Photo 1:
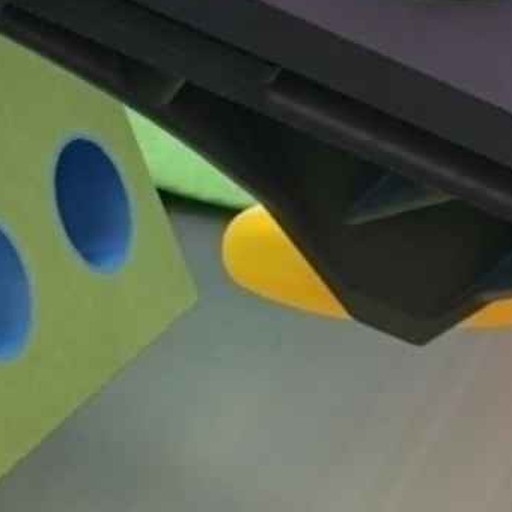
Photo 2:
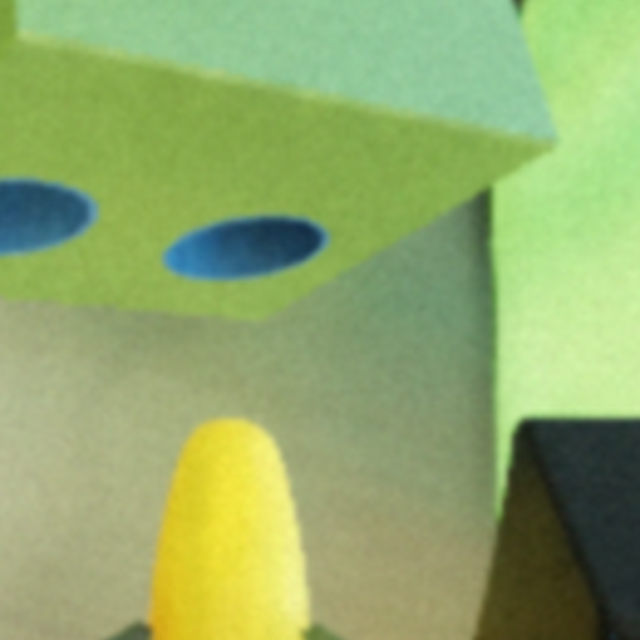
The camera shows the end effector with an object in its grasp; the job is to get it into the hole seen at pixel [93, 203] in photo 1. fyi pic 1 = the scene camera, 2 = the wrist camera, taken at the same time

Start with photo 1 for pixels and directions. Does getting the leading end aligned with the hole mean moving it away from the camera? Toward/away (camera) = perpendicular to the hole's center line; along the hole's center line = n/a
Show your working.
Photo 1: leading end at [227, 246], hole at [93, 203]
Photo 2: leading end at [230, 418], hole at [245, 249]
Let g be the gap along the axis, d the offset away from photo 1's camera, and s the offset downward in photo 1
s ≈ 11.0 mm
In photo 1 it looks 17.5 mm out along the axis: 0.85 g + 0.52 d - 0.01 s = 17.5
In photo 2 it looks -5.3 mm across the axis (right is positive): 0.62 d - 0.78 s = -5.3
Solving: g = 17.5 mm, d = 5.3 mm
Answer: No
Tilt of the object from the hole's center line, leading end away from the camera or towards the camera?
Towards
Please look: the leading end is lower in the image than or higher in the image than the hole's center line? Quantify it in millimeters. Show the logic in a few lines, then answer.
Leading end at [227, 246], hole at [93, 203]
Gap along the axis ≈ 17.3 mm
Pushed straight in, it lands at [129, 270]
Its miss has a component of 74.0 px down in the image
Scale that way ≈ 6.71 px/mm
Offset = 74.0 / 6.71 = 11.0 mm
Answer: Lower, 11.0 mm
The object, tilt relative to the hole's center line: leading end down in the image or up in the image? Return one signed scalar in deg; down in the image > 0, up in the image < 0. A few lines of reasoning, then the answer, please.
Leading end at [227, 246]
10 mm back along its center line: [289, 250]
If it were straight, that would be at [284, 232]
The difference has a component of 18.9 px down in the image
At about 6.83 px/mm, that's 18.9 / 6.83 = 2.8 mm
Its rear end leans asin(2.8 / 10) = 16° that way, so its leading end points up in the image
Answer: -16
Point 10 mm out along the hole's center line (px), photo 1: [149, 189]
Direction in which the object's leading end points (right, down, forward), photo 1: [-0.93, -0.08, 0.35]
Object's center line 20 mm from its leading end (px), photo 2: [228, 598]
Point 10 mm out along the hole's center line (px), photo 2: [258, 328]
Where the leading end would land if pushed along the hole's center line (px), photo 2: [211, 285]
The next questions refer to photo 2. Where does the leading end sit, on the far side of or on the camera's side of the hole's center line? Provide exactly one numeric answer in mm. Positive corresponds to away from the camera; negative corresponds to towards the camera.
+11.2
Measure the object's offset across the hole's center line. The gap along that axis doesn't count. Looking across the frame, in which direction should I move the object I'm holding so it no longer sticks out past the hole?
To the right.
